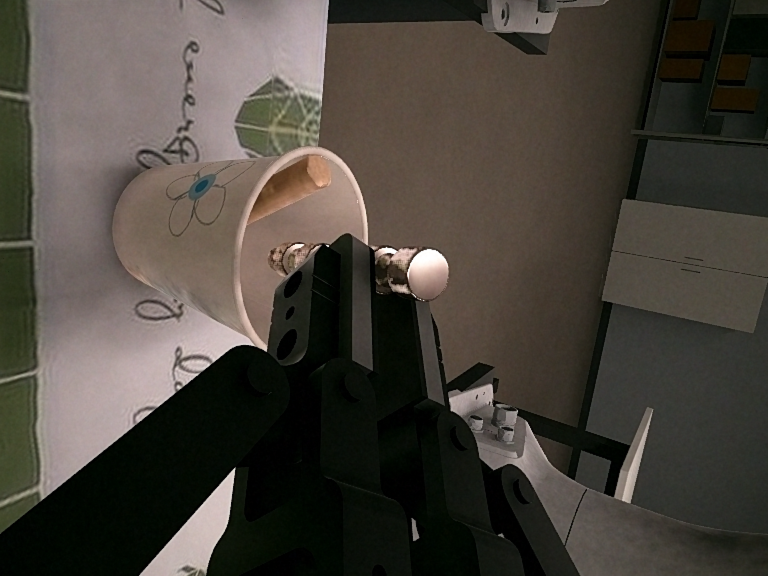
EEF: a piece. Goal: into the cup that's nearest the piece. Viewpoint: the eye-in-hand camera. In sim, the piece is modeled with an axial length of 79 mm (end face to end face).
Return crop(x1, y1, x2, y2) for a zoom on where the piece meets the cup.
crop(0, 100, 430, 530)
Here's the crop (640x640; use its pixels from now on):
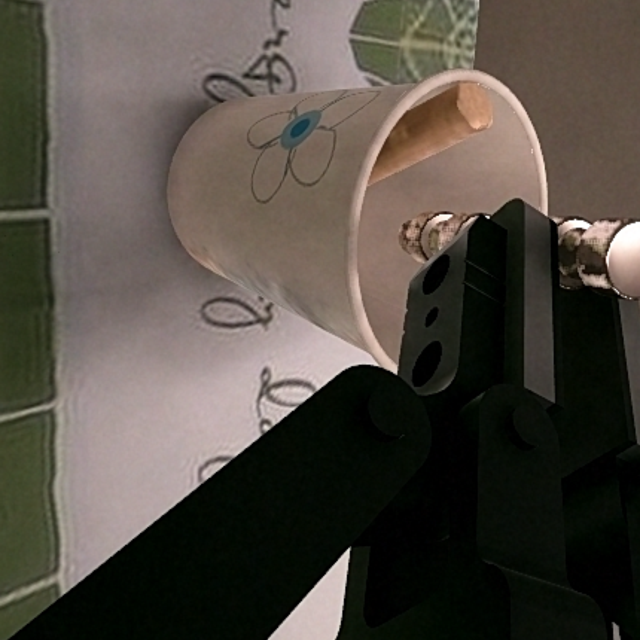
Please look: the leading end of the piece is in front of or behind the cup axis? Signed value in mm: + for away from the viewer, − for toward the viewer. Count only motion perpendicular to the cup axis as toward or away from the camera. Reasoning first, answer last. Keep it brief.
Leading end at [414, 236], cup at [461, 238]
Gap along the axis ≈ 2.1 mm
Pushed straight in, it lands at [407, 235]
Its miss has a component of 53.6 px toward the viewer
Scale that way ≈ 2.79 px/mm
Offset = 53.6 / 2.79 = 19.2 mm
Final answer: -19.2
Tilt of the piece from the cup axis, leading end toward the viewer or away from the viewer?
away
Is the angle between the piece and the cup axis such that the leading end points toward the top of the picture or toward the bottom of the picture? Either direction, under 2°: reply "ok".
down
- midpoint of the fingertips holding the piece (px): [535, 295]
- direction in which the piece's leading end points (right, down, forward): [-0.55, -0.08, 0.83]
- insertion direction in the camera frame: [-0.84, -0.22, 0.49]
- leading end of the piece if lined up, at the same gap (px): [468, 240]
